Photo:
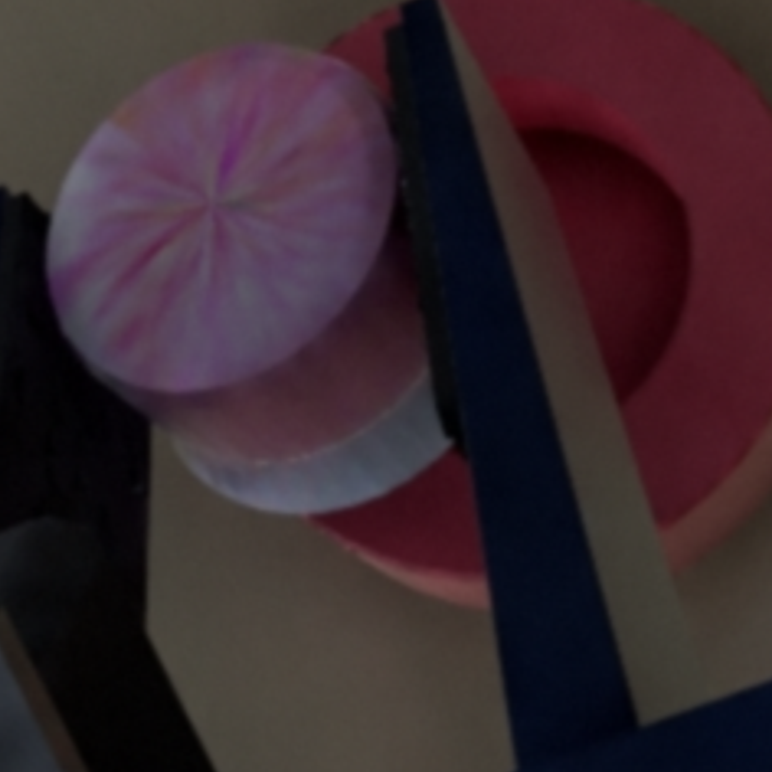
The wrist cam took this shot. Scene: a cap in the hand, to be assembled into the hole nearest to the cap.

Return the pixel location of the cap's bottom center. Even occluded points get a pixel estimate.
x=327, y=320

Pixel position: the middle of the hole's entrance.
x=492, y=258

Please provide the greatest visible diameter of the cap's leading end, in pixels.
398 px

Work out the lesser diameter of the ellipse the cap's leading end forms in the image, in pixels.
328 px

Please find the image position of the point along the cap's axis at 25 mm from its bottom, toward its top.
x=215, y=205

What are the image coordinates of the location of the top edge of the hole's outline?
x=485, y=77

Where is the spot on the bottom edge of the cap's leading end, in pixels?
x=316, y=512

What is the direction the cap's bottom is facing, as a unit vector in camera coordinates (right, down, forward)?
[0.41, 0.53, 0.75]

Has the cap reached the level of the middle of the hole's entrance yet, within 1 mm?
No

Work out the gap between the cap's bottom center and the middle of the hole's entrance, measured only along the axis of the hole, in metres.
0.017 m

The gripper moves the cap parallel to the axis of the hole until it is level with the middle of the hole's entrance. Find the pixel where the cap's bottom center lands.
x=377, y=368

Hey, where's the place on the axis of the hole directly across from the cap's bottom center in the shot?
x=451, y=203

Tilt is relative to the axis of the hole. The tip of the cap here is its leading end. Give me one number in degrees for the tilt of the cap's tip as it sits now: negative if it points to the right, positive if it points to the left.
-6°

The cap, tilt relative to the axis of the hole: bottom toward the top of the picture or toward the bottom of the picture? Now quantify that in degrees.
Down, 8°

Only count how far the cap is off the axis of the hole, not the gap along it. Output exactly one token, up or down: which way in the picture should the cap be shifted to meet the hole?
up

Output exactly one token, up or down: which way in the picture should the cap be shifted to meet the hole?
up
